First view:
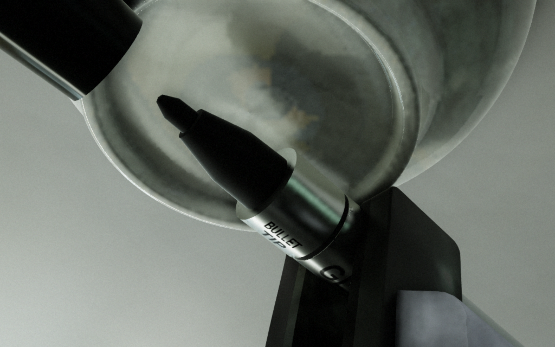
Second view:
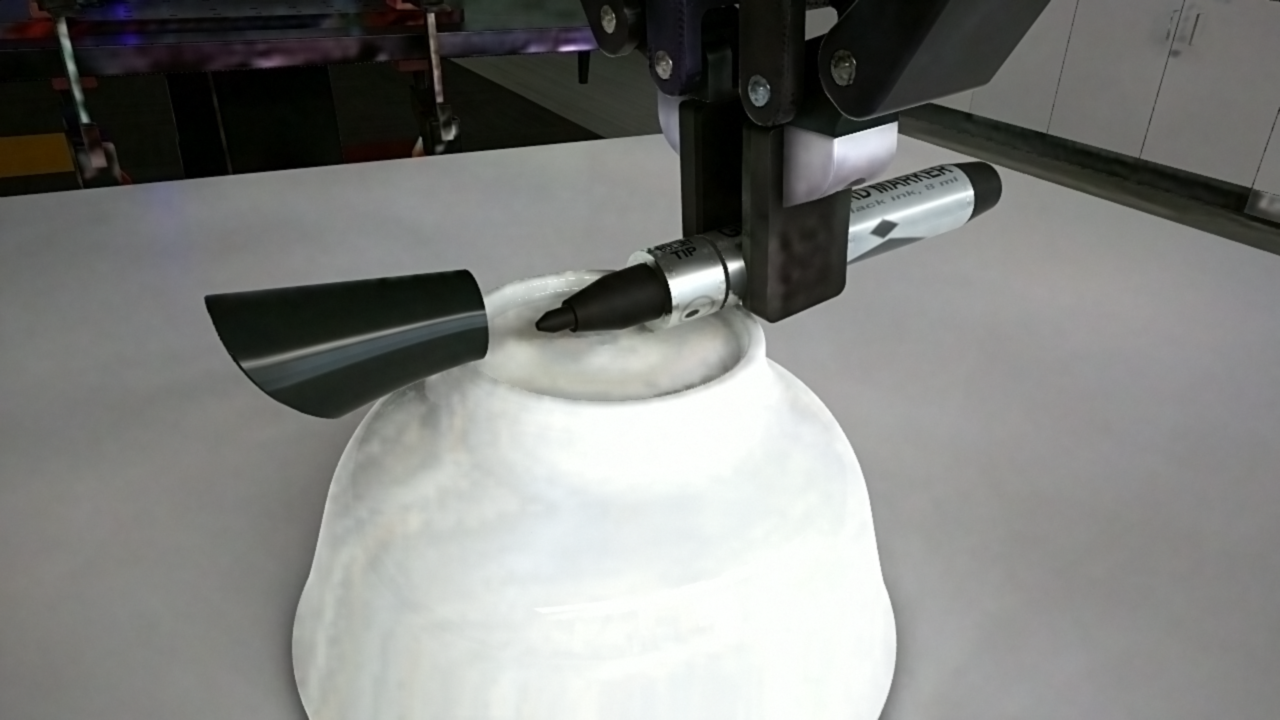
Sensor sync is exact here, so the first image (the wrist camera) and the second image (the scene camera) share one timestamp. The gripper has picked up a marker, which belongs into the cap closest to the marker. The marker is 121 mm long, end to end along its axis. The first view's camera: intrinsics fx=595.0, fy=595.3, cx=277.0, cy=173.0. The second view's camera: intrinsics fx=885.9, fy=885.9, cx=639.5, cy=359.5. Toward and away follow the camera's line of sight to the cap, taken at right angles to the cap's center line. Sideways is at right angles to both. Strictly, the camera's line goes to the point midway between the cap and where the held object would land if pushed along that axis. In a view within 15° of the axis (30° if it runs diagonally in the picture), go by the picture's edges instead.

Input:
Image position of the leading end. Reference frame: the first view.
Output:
[157, 97]
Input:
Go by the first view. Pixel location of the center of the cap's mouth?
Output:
[106, 59]
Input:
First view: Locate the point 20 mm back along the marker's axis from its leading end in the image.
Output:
[249, 170]
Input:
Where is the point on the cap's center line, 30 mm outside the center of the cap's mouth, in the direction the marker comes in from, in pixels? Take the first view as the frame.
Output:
[248, 175]
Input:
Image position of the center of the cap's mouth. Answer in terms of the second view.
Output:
[472, 314]
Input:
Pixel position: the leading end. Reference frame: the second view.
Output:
[535, 327]
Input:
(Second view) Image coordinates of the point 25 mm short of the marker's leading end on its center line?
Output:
[653, 289]
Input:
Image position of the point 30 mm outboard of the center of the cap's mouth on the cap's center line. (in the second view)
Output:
[628, 287]
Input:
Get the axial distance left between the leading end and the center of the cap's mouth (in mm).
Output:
11
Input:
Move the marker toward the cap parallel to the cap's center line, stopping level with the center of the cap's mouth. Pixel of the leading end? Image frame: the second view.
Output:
[477, 338]
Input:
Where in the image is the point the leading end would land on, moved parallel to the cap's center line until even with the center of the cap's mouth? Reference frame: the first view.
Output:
[105, 53]
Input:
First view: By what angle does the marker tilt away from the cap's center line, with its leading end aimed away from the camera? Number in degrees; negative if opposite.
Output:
7
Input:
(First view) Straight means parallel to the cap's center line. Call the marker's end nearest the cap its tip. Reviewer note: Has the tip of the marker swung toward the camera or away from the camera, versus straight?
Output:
The tip has swung 7° away from the camera.
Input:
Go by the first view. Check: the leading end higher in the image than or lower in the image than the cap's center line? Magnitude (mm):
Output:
0 mm
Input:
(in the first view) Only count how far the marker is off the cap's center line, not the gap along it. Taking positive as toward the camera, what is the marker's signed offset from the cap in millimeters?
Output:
-4 mm
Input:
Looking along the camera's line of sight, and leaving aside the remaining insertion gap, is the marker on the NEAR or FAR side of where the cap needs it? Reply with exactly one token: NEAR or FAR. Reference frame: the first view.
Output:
FAR
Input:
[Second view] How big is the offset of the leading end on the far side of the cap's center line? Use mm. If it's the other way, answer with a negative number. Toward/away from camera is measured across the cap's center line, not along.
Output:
-1
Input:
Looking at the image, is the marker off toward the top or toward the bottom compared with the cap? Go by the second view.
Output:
It's off toward the bottom of the image.
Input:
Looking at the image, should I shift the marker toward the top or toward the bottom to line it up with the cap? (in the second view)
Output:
Shift it toward the top of the image.
